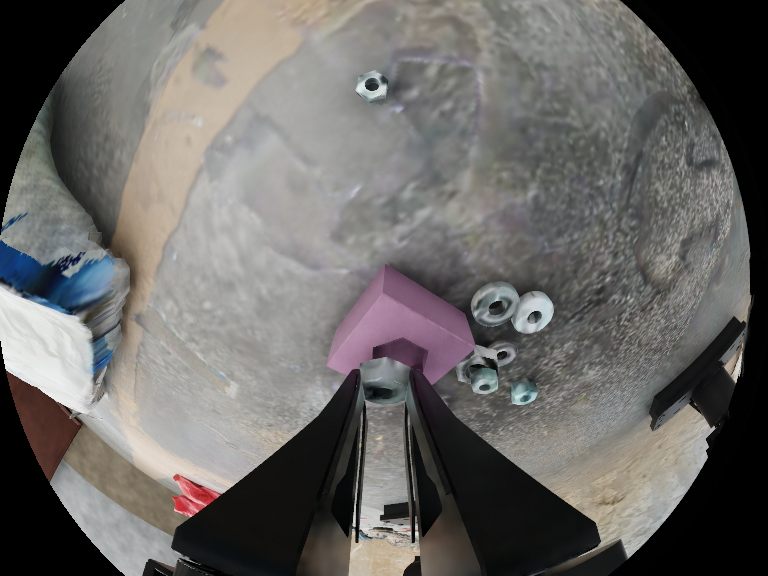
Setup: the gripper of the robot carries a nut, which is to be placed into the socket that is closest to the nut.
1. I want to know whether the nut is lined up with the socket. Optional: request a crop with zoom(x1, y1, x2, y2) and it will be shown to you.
zoom(320, 290, 490, 460)
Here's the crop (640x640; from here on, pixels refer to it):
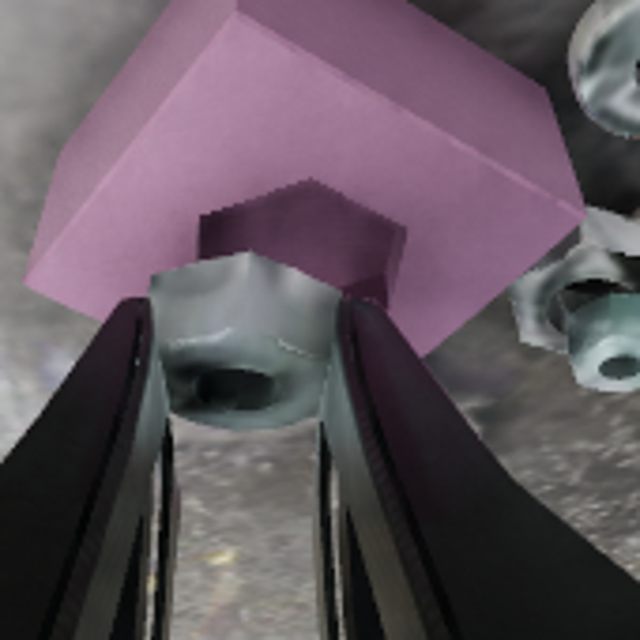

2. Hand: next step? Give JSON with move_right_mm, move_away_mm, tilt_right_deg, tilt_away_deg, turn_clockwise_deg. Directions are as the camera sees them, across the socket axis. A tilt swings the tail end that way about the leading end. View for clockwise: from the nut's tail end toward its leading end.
{"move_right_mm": 5.5, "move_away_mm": -0.3, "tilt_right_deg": 1, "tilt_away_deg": -8, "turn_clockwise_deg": 0}

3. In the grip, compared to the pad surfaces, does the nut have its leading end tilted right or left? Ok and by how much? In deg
right, 4°

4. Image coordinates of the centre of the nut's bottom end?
(243, 307)

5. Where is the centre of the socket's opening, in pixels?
(297, 266)

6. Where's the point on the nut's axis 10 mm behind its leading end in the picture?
(237, 390)

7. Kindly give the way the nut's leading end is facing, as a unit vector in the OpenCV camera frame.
[0.06, -0.62, 0.78]

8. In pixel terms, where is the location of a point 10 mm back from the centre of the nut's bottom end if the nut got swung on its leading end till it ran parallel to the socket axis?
(239, 382)

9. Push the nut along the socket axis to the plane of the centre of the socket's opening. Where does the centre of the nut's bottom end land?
(246, 267)

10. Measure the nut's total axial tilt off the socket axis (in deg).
8°
